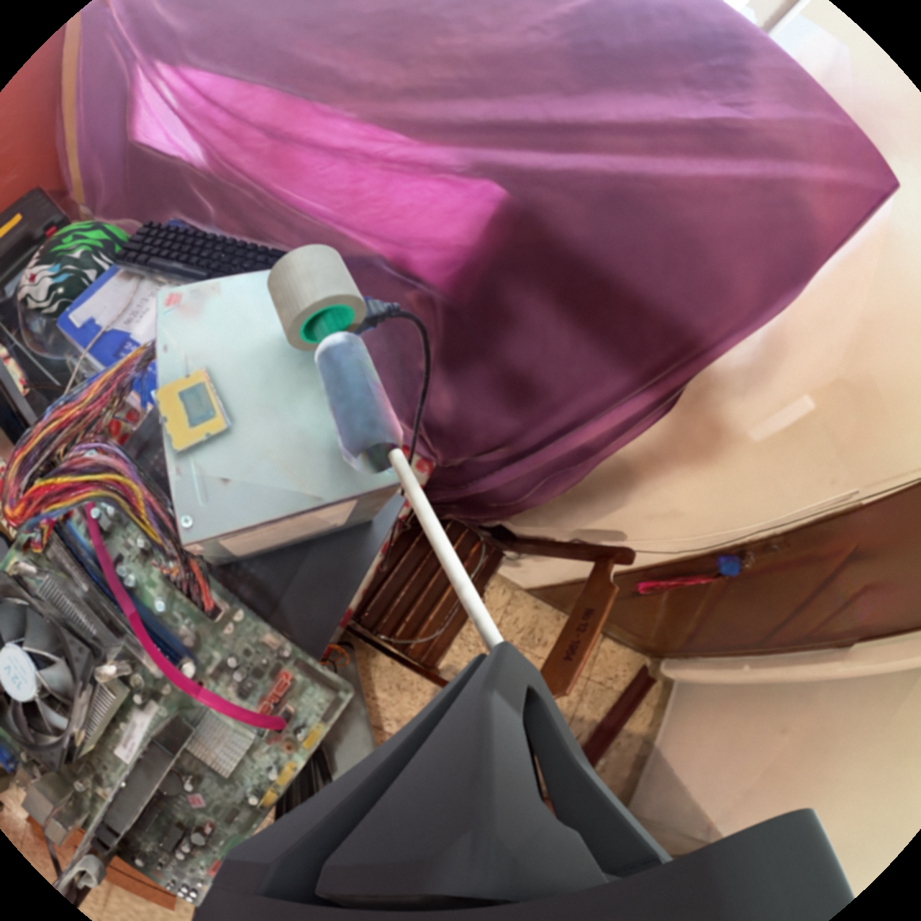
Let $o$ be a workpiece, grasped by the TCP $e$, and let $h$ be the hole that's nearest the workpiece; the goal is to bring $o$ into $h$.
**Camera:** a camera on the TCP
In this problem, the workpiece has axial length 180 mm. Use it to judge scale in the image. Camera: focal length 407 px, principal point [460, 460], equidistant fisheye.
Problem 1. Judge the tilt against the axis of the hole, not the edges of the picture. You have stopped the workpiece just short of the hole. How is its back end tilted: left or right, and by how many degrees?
Left, 3°
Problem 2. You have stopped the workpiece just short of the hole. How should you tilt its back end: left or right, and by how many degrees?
Right, 3°
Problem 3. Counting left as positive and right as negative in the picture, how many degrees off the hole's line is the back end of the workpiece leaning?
3°
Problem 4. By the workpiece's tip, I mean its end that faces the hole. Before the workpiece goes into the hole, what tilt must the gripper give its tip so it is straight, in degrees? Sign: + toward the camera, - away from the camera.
+22°
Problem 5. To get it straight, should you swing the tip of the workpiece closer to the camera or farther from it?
closer
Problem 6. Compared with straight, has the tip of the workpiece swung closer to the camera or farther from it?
farther
